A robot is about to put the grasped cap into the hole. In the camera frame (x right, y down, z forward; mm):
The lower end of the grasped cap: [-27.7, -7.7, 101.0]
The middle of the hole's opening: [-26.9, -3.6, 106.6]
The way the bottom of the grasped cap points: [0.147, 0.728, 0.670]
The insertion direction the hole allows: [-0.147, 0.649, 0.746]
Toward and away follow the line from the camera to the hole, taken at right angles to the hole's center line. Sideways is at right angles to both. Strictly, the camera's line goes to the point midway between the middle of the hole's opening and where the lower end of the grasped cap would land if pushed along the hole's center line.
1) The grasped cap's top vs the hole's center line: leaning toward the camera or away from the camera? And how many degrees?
10° away
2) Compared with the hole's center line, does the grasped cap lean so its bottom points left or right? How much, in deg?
15° right
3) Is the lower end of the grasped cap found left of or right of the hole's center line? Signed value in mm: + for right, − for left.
-1.9
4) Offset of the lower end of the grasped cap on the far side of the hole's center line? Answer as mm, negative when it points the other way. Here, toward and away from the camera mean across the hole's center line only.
-0.2
